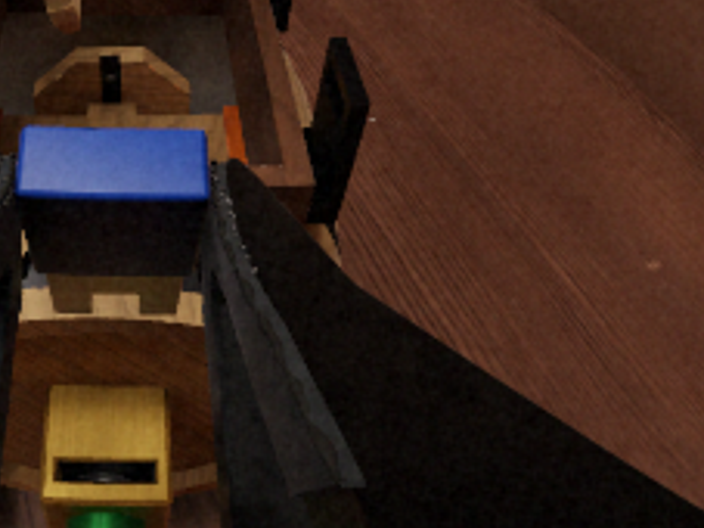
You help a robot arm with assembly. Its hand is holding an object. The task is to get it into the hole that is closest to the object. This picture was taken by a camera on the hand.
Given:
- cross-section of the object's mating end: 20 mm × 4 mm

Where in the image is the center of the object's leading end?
x=115, y=309
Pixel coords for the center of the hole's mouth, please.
x=106, y=471
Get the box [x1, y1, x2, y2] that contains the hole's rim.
[55, 458, 156, 482]
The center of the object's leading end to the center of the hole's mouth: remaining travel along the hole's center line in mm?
53.9 mm
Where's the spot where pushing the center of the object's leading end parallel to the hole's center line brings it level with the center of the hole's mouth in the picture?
x=115, y=432
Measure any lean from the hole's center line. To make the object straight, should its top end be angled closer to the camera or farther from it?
It should be angled farther from the camera.
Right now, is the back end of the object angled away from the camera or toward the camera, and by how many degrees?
Toward the camera, 13 degrees
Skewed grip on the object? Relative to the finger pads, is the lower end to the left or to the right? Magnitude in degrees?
0°
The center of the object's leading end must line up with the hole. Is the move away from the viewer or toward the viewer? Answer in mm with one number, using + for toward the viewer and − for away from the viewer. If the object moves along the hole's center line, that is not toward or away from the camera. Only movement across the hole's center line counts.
9.7
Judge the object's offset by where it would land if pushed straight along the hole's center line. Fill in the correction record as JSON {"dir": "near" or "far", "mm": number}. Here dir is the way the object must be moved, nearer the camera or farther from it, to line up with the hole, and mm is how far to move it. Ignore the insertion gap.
{"dir": "near", "mm": 9.7}
